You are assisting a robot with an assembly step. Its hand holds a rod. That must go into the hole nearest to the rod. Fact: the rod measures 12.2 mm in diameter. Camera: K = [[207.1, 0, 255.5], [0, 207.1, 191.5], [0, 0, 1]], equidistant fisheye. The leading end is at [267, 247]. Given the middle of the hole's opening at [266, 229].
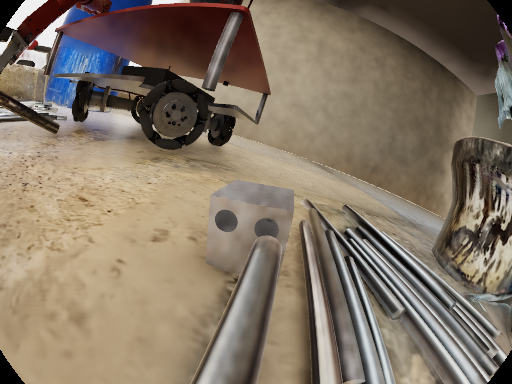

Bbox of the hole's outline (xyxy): [254, 217, 278, 240]
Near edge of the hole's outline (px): [269, 218]
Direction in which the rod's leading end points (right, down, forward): [0.19, -0.24, 0.95]
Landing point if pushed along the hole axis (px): [272, 227]
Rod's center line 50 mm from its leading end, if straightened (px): [239, 344]
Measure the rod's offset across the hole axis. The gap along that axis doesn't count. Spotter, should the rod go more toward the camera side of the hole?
No
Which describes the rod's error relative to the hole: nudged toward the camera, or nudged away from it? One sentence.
It's nudged toward the camera.
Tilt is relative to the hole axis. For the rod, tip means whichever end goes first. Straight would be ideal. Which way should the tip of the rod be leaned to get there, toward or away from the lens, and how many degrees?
Away from the lens, 2°
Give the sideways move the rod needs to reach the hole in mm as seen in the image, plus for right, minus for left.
-2.9 mm
